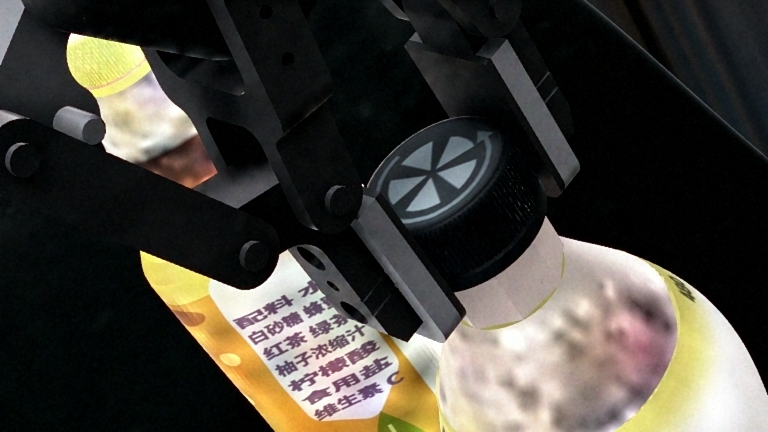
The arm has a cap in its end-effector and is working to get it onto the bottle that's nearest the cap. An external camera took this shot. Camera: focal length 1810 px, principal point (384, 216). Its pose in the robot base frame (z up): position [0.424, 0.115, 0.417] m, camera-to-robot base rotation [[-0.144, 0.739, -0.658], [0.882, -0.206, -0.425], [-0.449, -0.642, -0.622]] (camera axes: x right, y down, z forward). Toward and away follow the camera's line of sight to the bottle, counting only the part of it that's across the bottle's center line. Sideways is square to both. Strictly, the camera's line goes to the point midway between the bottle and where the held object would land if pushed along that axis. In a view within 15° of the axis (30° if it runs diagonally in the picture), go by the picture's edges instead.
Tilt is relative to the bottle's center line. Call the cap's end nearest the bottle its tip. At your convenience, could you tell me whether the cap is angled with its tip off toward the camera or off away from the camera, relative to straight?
Toward
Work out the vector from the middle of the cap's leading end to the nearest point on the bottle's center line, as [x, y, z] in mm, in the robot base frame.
[-0.1, 0.1, 0.0]
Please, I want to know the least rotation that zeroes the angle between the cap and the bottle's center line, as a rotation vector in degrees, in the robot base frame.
[-3, 3, 0]
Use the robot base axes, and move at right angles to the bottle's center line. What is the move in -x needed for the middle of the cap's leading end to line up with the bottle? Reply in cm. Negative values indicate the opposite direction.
0.0
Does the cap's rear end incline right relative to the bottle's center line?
no
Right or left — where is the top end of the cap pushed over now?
It is pushed over to the left.
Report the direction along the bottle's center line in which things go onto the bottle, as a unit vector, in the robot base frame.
[0.00, 0.00, -1.00]
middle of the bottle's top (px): (478, 236)
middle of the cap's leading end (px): (473, 230)
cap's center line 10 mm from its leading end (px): (448, 195)
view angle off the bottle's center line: 49 degrees
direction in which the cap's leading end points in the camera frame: [0.49, 0.66, 0.56]
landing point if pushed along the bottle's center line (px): (477, 237)
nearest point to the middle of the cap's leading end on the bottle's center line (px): (473, 229)
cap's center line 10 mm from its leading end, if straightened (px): (450, 196)
